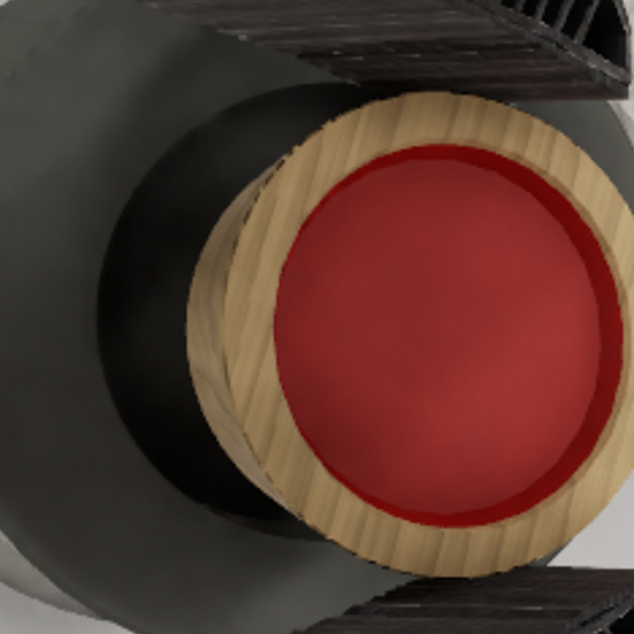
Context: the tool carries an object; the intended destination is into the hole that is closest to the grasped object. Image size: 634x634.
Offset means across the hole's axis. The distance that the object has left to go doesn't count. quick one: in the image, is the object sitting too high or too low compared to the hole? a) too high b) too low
b
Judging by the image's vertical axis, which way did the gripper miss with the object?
Down
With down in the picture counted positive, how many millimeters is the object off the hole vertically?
1 mm
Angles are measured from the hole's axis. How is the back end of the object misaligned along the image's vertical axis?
Tilted up
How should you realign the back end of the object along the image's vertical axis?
Tilt it down
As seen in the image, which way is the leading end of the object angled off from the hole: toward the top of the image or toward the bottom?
bottom
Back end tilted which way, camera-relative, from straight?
Away from the camera.
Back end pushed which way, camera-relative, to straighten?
Toward the camera.
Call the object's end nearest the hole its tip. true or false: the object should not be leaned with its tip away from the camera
false
